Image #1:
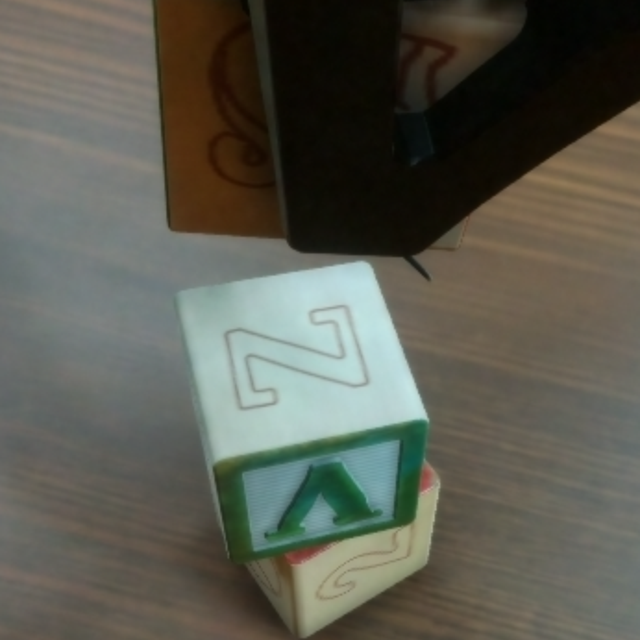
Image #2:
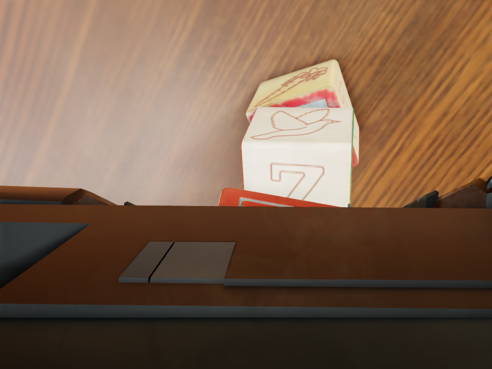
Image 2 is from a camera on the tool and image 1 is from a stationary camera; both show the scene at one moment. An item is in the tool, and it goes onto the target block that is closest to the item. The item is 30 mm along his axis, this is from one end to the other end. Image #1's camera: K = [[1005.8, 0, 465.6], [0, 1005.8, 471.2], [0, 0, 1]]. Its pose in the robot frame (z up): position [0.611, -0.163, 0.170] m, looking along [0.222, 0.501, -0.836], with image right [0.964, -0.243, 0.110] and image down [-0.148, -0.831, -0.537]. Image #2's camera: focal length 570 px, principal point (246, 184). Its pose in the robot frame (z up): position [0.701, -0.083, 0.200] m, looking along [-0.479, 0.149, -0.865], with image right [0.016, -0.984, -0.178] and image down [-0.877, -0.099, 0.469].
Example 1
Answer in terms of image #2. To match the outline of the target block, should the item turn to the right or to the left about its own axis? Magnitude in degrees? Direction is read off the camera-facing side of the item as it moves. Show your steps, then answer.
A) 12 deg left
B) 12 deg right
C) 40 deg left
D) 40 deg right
Across its leading end, its midline runs from (213, 244) to (344, 267)
Matched to the target block, that would run from (212, 257) to (346, 255)
So it's rolled about 12° to the right
=> A

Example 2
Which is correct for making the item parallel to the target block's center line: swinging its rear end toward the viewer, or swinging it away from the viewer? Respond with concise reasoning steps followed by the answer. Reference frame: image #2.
If it were straight, the item would be seen about 36° from end-on
It's seen about 31° from end-on
Its rear end leans 36 - 31 = 5° toward the viewer, so its leading end points away from the viewer
=> away

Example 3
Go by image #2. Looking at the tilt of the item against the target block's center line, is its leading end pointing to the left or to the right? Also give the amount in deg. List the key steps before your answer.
Leading end at (278, 256)
10 mm back along its center line: (278, 281)
If it were straight, that would be at (272, 283)
The difference has a component of 5.2 px to the right
At about 4.77 px/mm, that's 5.2 / 4.77 = 1.1 mm
Its rear end leans asin(1.1 / 10) = 6° that way, so its leading end points to the left
=> 6 deg left

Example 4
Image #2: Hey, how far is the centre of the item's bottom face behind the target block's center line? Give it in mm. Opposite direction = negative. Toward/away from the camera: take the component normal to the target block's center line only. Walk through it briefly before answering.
Image #2: leading end at (278, 256), target block at (296, 192)
Image #1: leading end at (314, 140), target block at (297, 352)
Let g be the gap along the axis, d the offset away from image #2's camera, and s the offset to the right in image #2
s ≈ -0.9 mm
In image #2 it looks 15.0 mm out along the axis: 0.49 g + 0.87 d = 15.0
In image #1 it looks 23.2 mm out along the axis: 0.63 g + 0.01 d - 0.77 s = 23.2
Solving: g = 35.8 mm, d = -2.9 mm
=> -2.9
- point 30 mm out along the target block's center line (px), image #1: (289, 186)
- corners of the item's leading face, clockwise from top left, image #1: (178, 29), (436, 58), (457, 258), (167, 239)
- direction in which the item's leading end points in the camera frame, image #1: [-0.21, 0.44, 0.87]
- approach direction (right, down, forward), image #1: [-0.11, 0.54, 0.84]
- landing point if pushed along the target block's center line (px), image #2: (295, 182)
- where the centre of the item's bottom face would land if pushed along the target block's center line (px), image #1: (318, 346)
